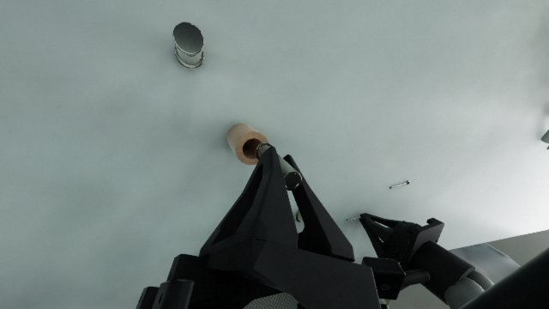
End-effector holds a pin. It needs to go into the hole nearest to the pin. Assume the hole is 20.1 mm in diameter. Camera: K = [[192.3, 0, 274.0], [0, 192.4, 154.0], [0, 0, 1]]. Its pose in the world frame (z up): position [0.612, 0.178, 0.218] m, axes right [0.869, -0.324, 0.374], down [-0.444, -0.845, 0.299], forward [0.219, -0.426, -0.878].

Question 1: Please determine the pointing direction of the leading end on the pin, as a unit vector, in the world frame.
[0.06, -0.03, -1.00]

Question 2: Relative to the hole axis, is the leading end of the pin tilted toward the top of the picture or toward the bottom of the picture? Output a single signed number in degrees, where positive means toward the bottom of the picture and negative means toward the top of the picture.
1

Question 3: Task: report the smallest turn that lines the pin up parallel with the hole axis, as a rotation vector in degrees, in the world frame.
[2, 3, 0]

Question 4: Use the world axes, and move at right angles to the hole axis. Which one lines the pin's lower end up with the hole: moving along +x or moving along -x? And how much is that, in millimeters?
6.5 mm -x

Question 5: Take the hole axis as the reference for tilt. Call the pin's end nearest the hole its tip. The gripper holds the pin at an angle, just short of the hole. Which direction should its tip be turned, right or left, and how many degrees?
Left, 4 degrees

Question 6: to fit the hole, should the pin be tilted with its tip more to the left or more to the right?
left

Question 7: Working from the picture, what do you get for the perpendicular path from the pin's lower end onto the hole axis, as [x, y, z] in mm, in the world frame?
[-6.5, 2.1, 0.0]

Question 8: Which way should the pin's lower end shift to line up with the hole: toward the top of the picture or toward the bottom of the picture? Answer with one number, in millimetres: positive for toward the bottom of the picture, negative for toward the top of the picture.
0.3

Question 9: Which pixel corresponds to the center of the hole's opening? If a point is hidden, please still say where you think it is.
x=253, y=148

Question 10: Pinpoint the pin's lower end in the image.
x=264, y=151

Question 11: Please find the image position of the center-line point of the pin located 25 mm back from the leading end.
x=273, y=160

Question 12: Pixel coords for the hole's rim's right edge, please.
x=263, y=147

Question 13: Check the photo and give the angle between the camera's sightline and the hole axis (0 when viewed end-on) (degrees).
23

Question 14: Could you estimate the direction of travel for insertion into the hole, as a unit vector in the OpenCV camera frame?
[-0.37, -0.30, 0.88]

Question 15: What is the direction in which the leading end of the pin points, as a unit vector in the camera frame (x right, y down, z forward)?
[-0.32, -0.30, 0.90]

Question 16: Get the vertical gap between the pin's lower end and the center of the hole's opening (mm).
12.8

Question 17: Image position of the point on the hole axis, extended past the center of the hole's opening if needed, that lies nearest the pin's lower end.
x=257, y=152

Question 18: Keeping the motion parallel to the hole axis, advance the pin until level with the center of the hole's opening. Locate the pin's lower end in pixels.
x=259, y=147

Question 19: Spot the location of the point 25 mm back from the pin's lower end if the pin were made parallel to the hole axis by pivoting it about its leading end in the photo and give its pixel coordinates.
x=274, y=160

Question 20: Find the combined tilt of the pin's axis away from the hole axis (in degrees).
4
